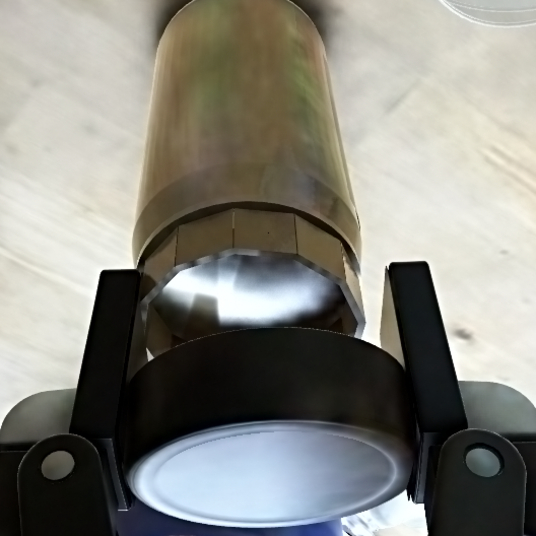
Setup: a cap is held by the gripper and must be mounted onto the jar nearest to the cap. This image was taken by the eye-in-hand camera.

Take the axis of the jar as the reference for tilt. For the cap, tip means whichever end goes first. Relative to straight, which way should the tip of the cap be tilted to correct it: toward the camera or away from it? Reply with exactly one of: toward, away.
away
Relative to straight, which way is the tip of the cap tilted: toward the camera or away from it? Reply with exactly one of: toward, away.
toward
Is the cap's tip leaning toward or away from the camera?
It's leaning toward the camera.
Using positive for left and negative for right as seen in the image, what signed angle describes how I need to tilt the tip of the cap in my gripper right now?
-2°
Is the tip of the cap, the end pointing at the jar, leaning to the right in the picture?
No
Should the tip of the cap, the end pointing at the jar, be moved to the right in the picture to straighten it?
Yes
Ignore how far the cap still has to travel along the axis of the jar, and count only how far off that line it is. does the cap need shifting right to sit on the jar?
no
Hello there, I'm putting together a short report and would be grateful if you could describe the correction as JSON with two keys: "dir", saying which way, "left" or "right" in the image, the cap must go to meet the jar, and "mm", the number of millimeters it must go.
{"dir": "left", "mm": 3.1}
